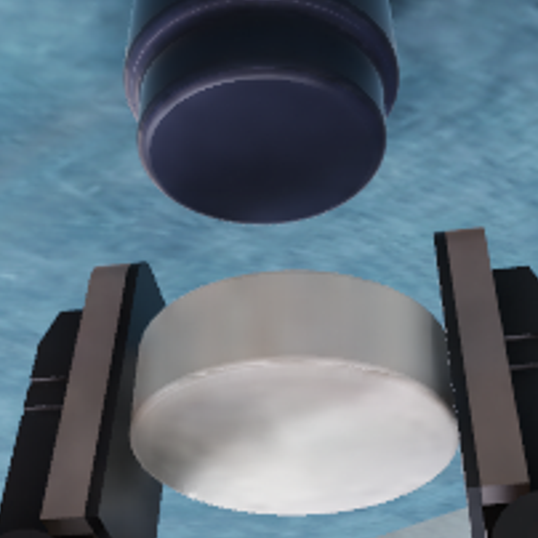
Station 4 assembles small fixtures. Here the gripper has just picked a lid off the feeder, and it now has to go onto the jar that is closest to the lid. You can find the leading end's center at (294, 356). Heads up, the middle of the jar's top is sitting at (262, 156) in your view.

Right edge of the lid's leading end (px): (449, 356)
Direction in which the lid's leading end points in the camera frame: [-0.01, -0.71, 0.71]
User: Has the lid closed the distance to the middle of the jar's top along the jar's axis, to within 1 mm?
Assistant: No
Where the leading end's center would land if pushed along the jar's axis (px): (290, 209)
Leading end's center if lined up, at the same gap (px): (263, 306)
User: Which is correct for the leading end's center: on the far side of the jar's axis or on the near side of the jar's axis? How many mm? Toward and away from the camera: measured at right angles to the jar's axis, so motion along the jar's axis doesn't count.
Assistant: 12.2 mm to the far side
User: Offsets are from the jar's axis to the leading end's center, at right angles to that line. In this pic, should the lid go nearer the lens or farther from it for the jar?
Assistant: Nearer
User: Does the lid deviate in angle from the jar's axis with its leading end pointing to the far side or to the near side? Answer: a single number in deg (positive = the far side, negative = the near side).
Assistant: 1
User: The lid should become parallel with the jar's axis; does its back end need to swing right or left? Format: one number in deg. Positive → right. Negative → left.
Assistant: 1
